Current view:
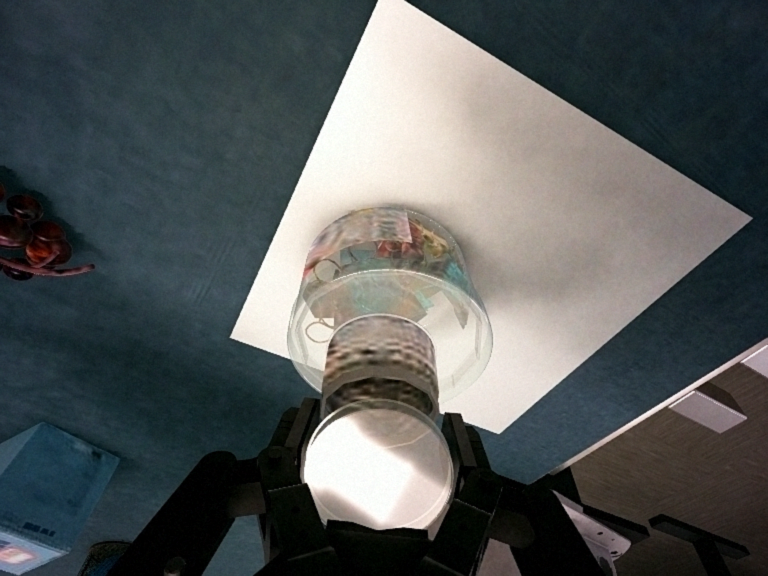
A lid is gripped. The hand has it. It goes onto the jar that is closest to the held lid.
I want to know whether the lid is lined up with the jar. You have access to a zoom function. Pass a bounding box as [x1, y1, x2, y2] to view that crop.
[240, 316, 500, 576]
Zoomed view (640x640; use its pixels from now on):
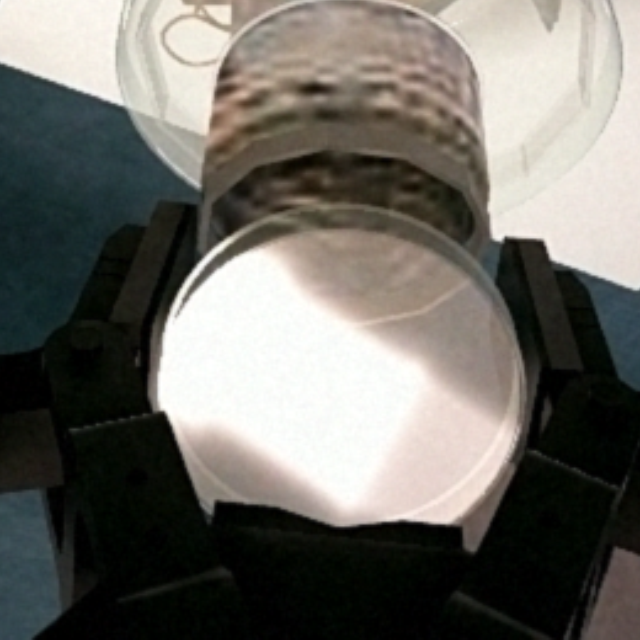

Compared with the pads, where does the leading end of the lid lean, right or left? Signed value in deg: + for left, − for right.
0

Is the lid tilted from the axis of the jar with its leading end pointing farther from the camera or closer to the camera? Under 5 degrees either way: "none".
farther

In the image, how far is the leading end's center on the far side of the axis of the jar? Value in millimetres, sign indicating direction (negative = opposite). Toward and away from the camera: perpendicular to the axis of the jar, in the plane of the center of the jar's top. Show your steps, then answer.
Leading end at [339, 371], jar at [343, 242]
Gap along the axis ≈ 23.1 mm
Pushed straight on, it lands at [343, 251]
Its miss has a component of 9.3 px farther from the camera
Scale that way ≈ 3.44 px/mm
Offset = 9.3 / 3.44 = 2.7 mm
Final answer: 2.7

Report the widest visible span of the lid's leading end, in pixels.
360

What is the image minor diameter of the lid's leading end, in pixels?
324

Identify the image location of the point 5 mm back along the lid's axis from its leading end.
[339, 389]

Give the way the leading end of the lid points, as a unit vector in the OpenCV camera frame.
[0.00, -0.19, 0.98]

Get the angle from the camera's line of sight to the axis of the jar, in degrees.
54
